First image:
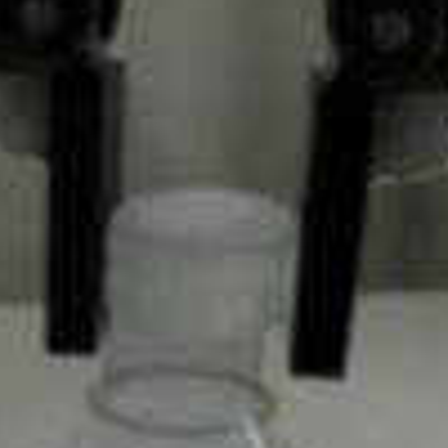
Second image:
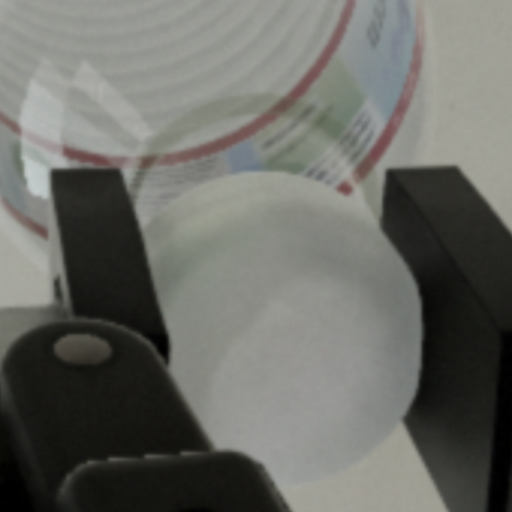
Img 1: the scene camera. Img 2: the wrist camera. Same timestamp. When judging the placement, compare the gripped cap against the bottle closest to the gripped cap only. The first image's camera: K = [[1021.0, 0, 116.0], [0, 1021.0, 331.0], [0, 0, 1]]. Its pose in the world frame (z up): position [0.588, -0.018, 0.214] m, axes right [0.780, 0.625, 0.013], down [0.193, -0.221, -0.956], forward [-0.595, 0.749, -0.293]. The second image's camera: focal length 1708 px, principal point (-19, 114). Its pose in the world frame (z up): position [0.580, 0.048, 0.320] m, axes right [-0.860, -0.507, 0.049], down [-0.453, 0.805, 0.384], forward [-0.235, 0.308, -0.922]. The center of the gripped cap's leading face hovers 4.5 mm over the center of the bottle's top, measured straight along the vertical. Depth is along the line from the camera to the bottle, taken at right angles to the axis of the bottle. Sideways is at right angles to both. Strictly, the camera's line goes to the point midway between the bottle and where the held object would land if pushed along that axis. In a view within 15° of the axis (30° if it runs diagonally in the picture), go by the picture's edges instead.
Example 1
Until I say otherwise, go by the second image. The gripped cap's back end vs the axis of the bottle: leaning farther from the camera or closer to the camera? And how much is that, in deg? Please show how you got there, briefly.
Leading end at (256, 312)
10 mm back along its center line: (276, 348)
If it were straight, that would be at (278, 365)
The difference has a component of 15.8 px closer to the camera
At about 9.36 px/mm, that's 15.8 / 9.36 = 1.7 mm
Its back end leans asin(1.7 / 10) = 10° that way, so its leading end points farther from the camera
=> 10° closer
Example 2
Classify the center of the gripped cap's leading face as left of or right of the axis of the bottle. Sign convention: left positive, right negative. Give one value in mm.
+3.0
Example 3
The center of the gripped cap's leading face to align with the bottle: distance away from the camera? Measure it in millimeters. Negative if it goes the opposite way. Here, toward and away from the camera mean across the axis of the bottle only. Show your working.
The second image: leading end at (256, 312), bottle at (269, 265)
The first image: leading end at (201, 294), bottle at (184, 329)
Let g be the gap along the axis, d the offset away from the second image's camera, and s the offset to the right in the second image
s ≈ -3.0 mm
In the second image it looks 3.7 mm out along the axis: 0.5 g + 0.86 d + 0.01 s = 3.7
In the first image it looks 5.0 mm out along the axis: 0.96 g + 0.27 d - 0.1 s = 5.0
Solving: g = 4.4 mm, d = 1.8 mm
=> -1.8
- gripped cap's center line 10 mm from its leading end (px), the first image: (204, 229)
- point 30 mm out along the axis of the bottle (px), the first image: (191, 114)
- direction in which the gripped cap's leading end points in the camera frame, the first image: [-0.01, 0.89, 0.46]
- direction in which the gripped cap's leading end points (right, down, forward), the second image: [-0.03, -0.22, 0.98]
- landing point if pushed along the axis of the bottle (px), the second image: (247, 289)
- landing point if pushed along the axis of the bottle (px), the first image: (199, 324)
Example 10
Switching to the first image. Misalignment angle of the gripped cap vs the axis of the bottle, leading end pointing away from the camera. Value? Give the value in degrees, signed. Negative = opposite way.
+10
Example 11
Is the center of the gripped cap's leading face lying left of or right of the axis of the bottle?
right
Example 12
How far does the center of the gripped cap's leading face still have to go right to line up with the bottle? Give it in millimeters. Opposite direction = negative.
-2.2
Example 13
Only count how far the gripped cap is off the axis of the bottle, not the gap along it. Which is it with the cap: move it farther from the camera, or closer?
Move it closer to the camera, 2.6 mm.
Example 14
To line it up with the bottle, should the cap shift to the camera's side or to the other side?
the camera's side
